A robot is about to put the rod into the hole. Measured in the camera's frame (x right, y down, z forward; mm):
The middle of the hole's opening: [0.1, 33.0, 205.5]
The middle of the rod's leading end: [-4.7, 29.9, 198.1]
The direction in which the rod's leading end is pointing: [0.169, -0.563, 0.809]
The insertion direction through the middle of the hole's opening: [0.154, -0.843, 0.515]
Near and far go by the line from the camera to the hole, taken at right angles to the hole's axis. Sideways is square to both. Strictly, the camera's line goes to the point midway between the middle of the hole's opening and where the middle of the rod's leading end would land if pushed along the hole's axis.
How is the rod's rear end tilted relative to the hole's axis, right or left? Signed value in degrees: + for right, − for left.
-3
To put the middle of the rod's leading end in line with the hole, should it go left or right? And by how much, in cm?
right, 0.5 cm
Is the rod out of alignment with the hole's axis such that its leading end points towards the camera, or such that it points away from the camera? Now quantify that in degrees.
away, 23 degrees
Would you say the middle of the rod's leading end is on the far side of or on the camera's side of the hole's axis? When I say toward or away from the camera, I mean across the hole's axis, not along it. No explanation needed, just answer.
camera's side
